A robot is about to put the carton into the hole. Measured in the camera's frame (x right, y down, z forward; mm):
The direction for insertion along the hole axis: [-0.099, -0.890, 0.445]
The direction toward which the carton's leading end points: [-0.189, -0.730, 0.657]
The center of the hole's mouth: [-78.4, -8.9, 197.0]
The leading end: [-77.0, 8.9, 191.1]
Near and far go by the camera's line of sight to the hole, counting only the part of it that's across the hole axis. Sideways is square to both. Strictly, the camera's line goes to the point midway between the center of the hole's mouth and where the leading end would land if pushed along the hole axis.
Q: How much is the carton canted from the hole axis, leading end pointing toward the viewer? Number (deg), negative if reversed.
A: -16
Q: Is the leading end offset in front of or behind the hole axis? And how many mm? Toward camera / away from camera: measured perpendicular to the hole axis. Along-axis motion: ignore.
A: 2.7 mm behind
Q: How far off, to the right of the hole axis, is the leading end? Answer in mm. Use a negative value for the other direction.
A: 0.5
